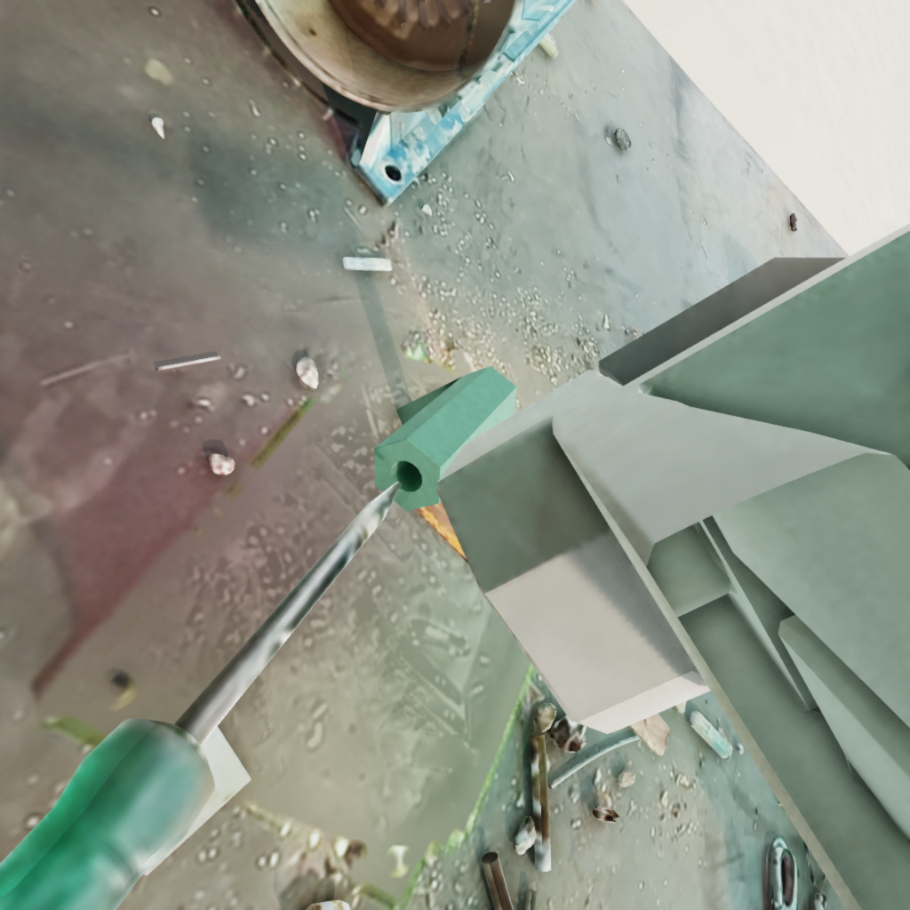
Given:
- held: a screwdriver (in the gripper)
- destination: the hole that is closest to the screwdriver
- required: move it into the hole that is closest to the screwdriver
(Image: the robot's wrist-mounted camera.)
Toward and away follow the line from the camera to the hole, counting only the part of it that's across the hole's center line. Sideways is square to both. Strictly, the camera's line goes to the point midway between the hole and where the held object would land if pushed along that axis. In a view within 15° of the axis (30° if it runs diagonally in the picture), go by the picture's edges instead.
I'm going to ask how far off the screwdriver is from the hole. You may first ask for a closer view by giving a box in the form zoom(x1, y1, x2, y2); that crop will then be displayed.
zoom(330, 440, 440, 550)
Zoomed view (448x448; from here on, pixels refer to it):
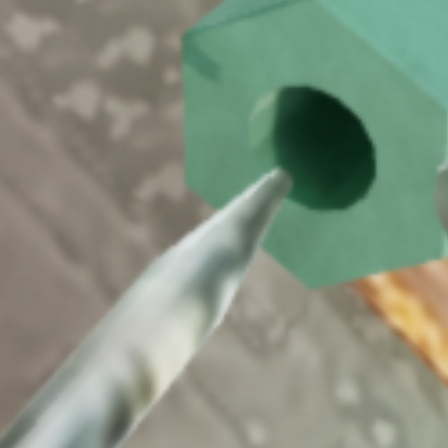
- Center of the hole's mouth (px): [311, 149]
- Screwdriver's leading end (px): [281, 179]
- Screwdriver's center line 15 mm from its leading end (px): [178, 301]
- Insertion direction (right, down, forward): [0.40, -0.43, 0.81]
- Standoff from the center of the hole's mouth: 4 mm
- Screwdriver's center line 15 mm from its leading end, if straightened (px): [160, 296]
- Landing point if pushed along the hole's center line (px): [310, 151]

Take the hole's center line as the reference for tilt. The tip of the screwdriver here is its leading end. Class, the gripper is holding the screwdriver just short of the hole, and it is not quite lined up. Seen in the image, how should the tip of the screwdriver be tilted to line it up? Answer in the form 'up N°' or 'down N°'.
down 4°

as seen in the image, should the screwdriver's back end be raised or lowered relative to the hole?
it should be raised.

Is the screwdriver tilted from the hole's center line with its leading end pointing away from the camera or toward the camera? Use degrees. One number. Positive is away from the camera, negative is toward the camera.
3

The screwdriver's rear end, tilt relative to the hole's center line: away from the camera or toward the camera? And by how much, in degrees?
3° toward
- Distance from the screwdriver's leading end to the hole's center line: 0 mm
